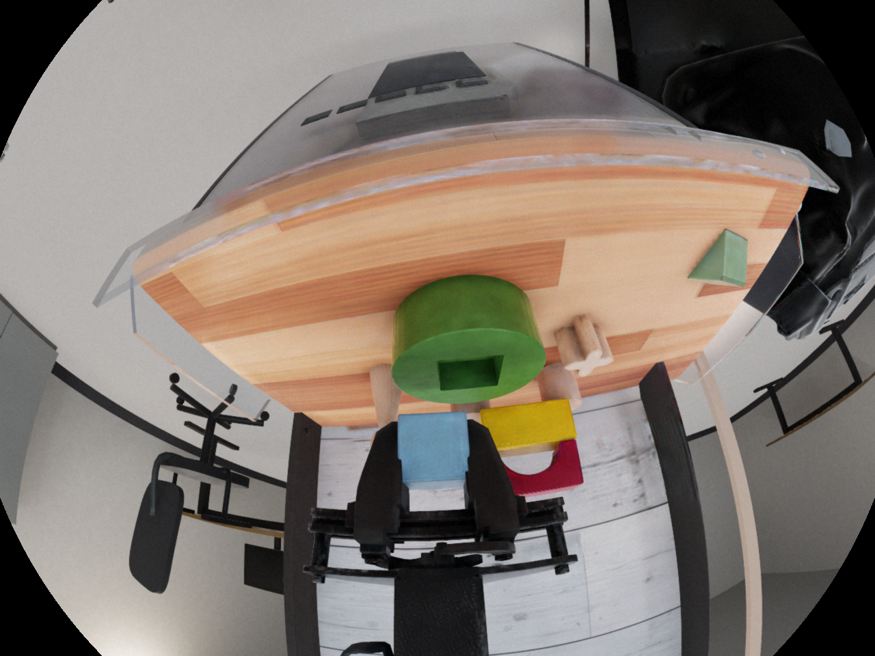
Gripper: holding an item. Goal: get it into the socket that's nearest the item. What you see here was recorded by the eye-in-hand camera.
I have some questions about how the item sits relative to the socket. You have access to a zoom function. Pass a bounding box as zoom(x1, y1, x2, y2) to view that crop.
zoom(290, 340, 570, 620)
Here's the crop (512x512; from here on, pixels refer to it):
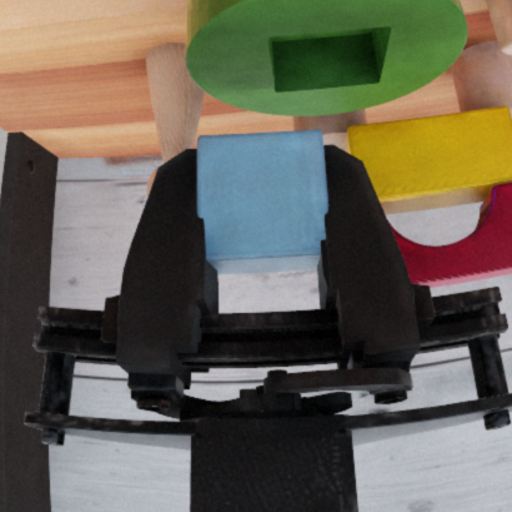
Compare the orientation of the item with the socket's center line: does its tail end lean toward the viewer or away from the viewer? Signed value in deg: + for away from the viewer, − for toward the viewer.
0.1
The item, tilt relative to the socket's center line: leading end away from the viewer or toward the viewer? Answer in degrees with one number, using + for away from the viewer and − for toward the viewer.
-0.1
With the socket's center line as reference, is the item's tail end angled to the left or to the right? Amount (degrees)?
0.8 deg left
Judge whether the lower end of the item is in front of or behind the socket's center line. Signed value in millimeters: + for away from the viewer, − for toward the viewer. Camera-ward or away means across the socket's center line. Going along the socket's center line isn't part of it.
-3.1
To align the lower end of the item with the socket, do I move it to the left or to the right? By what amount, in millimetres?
19.3 mm right
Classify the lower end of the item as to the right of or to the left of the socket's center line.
left
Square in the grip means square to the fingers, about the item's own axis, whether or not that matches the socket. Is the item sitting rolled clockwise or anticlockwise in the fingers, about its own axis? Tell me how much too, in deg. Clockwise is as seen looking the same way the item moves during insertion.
0.2 deg clockwise
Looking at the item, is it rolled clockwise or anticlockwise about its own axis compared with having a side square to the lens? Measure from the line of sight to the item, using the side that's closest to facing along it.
anticlockwise
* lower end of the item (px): (262, 152)
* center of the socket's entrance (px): (328, 62)
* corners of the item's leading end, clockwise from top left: (196, 133), (322, 127), (317, 166), (212, 172)
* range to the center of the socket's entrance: 16.2 cm
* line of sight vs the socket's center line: 63.2 deg
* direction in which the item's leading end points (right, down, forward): [-0.04, -0.81, 0.58]
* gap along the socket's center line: 25.2 mm
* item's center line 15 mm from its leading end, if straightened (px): (265, 210)
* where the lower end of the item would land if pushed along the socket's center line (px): (257, 63)
